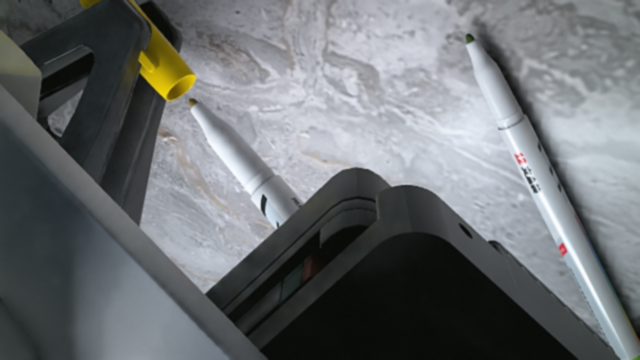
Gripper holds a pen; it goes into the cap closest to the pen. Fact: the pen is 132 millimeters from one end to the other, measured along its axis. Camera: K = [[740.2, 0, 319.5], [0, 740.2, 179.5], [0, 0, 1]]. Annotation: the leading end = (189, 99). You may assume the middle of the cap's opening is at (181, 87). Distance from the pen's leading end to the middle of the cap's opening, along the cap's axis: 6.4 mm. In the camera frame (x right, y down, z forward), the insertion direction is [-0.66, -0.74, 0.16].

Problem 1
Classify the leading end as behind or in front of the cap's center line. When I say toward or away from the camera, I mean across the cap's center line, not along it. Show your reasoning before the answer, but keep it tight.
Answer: Leading end at (189, 99), cap at (181, 87)
Gap along the axis ≈ 6.4 mm
Pushed straight in, it lands at (175, 82)
Its miss has a component of 8.2 px toward the viewer
Scale that way ≈ 1.35 px/mm
Offset = 8.2 / 1.35 = 6.1 mm
Answer: in front
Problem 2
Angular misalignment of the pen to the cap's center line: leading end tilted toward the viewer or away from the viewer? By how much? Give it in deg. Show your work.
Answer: If it were straight, the pen would be seen about 70° from end-on
It's seen about 69° from end-on
Its tail end leans 70 - 69 = 1° toward the viewer, so its leading end points away from the viewer
Answer: away, 1°
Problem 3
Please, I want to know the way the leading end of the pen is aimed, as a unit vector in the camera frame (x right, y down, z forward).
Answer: [-0.65, -0.74, 0.17]
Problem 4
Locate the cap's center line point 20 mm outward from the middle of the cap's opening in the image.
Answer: (226, 139)
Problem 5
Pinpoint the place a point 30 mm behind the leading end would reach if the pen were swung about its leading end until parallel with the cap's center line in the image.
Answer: (260, 180)
